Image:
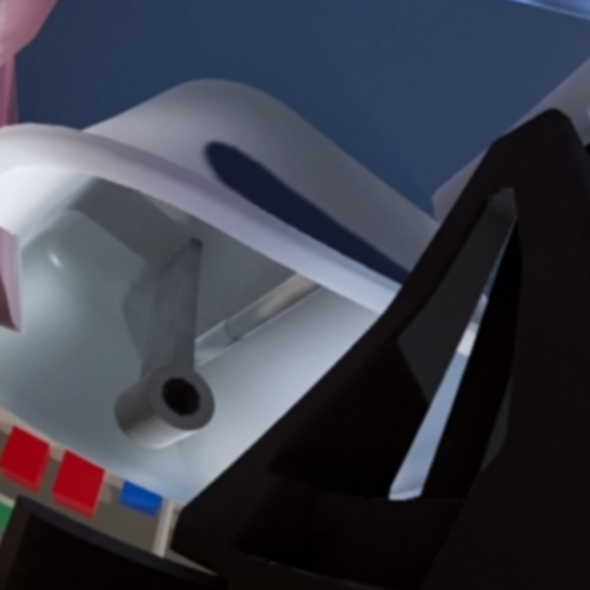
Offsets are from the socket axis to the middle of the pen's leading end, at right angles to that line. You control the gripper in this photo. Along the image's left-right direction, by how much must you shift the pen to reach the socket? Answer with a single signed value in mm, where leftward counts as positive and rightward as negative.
-2 mm

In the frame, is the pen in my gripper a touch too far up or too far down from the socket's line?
down
